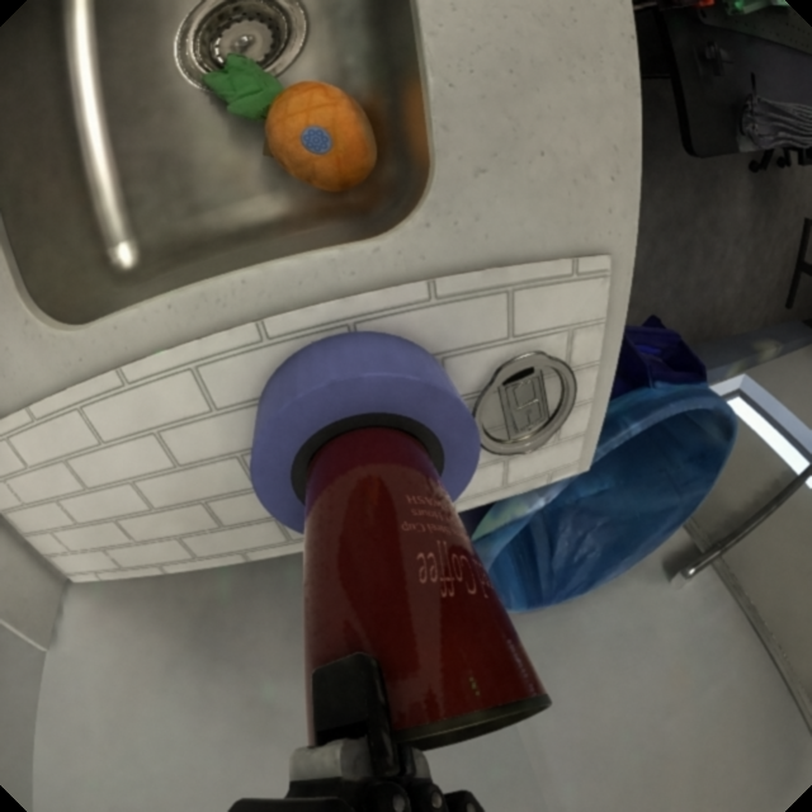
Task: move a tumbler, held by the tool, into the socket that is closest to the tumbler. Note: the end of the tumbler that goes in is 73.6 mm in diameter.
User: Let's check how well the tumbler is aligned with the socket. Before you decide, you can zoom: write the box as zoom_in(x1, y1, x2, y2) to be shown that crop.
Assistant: zoom_in(170, 312, 670, 812)
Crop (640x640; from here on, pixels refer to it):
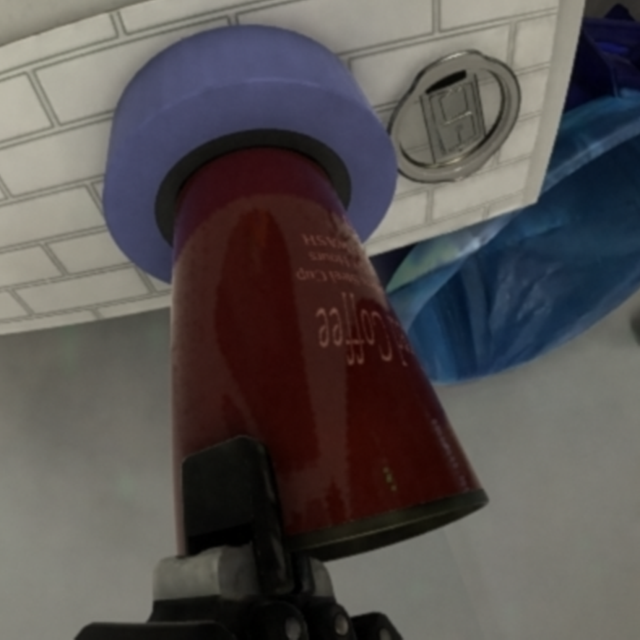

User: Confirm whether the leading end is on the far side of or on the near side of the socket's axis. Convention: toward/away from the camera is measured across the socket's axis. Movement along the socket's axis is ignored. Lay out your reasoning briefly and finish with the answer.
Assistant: Leading end at [255, 209], socket at [255, 209]
Gap along the axis ≈ 5.7 mm
Pushed straight in, it lands at [253, 200]
Its miss has a component of 9.4 px to the near side
Scale that way ≈ 1.55 px/mm
Offset = 9.4 / 1.55 = 6.1 mm
Final answer: near side

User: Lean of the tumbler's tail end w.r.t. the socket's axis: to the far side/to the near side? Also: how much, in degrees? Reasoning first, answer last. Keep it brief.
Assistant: If it were straight, the tumbler would be seen about 47° from end-on
It's seen about 46° from end-on
Its tail end leans 47 - 46 = 1° to the near side, so its leading end points to the far side
Final answer: near side, 1°

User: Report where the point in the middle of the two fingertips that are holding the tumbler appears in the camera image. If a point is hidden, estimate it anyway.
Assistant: [235, 454]

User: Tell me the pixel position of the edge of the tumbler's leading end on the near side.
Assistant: [242, 148]

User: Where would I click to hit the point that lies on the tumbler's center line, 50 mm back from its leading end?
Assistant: [275, 303]

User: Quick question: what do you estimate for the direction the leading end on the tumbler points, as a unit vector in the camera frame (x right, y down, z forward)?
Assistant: [-0.21, -0.56, 0.80]

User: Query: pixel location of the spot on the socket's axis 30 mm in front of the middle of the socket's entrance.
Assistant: [266, 261]

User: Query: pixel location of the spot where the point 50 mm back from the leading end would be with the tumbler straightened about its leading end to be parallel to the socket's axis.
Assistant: [277, 304]

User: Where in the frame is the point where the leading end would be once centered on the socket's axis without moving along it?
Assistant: [257, 218]

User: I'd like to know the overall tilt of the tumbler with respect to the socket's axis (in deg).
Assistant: 1°
